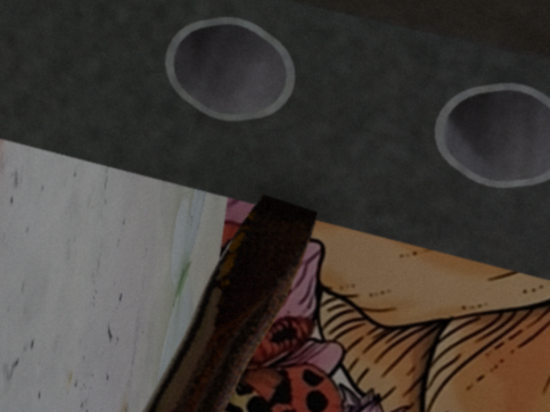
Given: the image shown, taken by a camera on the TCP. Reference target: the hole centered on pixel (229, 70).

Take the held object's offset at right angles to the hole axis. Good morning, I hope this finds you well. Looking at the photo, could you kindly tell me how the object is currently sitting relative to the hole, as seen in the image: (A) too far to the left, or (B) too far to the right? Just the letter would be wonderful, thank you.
B

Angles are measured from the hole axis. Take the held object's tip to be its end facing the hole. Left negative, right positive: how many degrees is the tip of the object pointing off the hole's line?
7°

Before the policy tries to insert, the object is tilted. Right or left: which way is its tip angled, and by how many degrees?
Right, 7 degrees

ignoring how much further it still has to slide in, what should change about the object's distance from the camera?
make it closer

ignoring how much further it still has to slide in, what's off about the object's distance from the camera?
it's too far
